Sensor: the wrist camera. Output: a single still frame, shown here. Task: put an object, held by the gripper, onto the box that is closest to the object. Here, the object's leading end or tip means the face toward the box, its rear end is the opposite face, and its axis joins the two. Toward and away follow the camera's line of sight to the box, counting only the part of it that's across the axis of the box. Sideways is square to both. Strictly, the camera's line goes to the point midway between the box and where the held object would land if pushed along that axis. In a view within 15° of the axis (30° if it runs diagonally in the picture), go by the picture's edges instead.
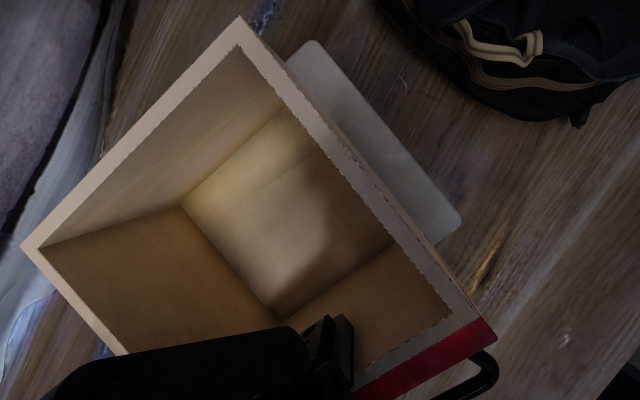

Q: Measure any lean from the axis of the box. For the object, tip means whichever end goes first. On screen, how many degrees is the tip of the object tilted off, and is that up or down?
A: 6°, up
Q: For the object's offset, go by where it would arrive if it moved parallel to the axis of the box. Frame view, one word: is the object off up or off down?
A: down
